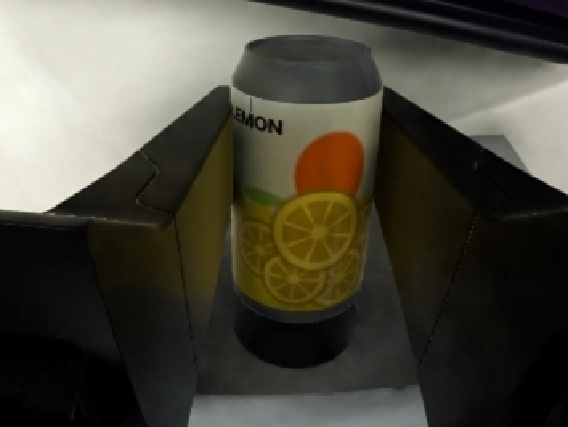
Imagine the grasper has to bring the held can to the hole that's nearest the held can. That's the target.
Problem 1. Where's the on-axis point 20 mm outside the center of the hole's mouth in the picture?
(301, 258)

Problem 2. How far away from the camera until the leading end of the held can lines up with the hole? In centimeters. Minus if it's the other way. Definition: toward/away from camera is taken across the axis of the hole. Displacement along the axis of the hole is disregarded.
-0.2

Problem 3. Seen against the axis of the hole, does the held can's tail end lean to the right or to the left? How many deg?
left, 2 deg

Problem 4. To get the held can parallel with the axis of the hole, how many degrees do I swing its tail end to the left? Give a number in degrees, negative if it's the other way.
-2

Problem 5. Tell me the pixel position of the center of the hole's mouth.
(294, 315)

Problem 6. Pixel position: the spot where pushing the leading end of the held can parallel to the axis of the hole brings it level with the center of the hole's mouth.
(293, 309)

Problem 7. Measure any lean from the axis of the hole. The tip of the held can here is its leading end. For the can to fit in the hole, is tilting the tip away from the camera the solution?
Yes

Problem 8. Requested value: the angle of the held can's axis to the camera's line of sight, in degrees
52 deg

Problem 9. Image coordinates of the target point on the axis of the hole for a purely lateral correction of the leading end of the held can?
(298, 289)

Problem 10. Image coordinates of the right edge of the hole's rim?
(358, 320)

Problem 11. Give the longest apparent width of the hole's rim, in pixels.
126 px

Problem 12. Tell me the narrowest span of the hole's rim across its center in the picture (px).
99 px

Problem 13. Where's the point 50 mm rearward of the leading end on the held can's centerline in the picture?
(307, 61)

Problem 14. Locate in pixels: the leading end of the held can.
(296, 283)
